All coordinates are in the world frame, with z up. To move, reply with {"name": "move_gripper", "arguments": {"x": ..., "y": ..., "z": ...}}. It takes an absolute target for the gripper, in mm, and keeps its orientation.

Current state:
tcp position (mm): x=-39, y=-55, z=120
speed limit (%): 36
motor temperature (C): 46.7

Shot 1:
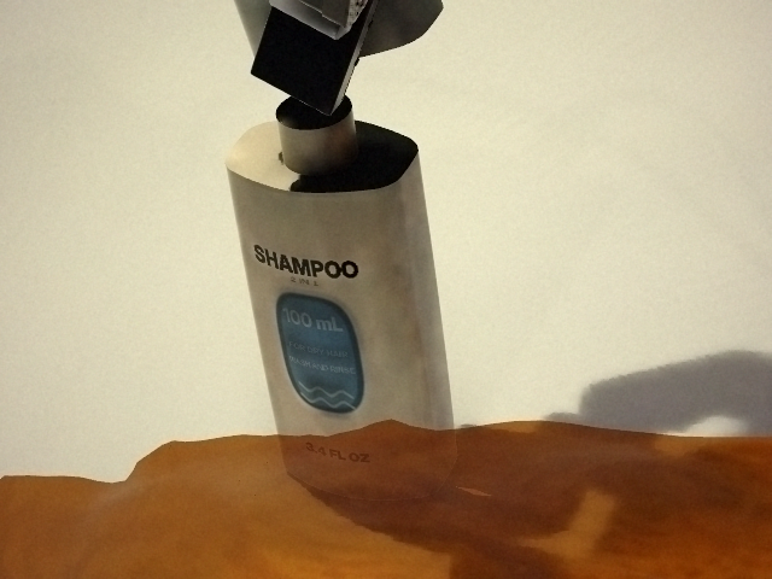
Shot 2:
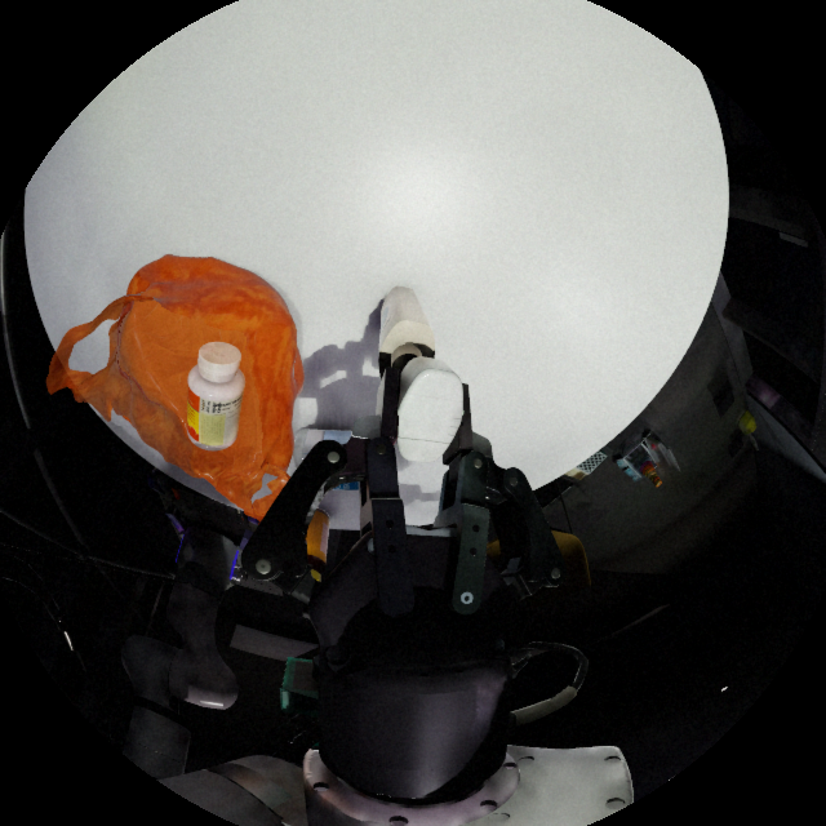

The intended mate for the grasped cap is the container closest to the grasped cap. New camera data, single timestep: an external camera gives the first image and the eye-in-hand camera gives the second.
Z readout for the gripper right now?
120
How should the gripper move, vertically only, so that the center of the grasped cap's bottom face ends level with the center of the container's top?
{"name": "move_gripper", "arguments": {"x": -39, "y": -55, "z": 102}}
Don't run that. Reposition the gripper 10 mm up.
{"name": "move_gripper", "arguments": {"x": -39, "y": -55, "z": 130}}
